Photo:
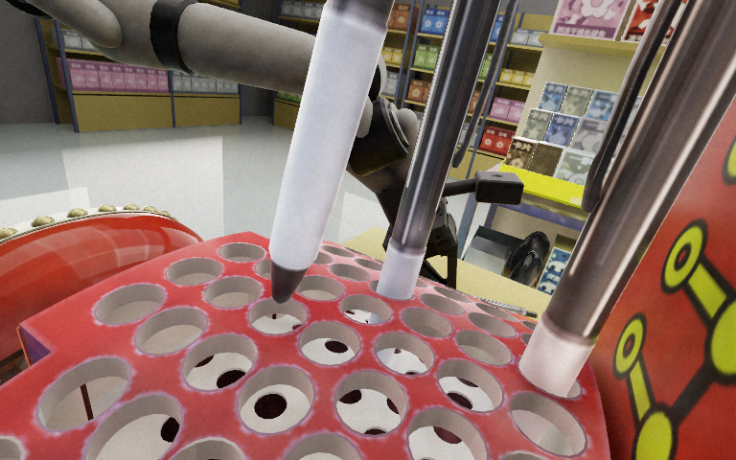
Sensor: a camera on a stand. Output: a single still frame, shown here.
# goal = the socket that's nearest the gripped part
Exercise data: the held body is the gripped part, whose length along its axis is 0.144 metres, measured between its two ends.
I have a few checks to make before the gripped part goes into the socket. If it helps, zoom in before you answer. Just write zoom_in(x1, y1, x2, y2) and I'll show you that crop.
zoom_in(180, 170, 380, 370)
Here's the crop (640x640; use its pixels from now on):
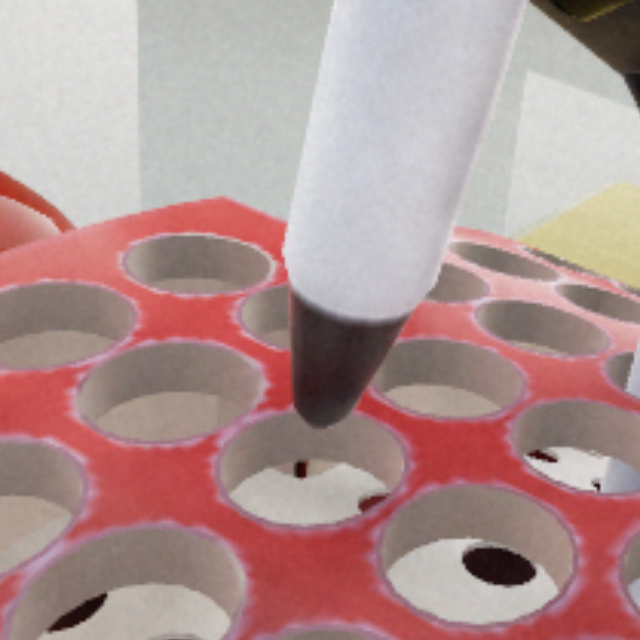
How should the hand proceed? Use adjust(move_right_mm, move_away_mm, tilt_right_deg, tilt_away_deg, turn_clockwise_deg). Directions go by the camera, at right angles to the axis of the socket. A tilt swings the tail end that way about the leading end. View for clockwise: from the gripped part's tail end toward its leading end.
adjust(0.0, 0.2, -9, 3, 0)
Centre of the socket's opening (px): (315, 465)
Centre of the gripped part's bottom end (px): (319, 418)
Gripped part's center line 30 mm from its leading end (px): (422, 31)
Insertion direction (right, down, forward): [-0.16, 0.90, 0.42]
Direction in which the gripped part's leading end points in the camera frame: [-0.31, 0.85, 0.42]
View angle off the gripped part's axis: 51°
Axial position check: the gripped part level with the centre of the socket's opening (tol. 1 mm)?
No
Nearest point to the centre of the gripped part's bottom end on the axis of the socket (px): (318, 416)
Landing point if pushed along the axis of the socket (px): (315, 467)
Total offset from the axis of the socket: 0 mm
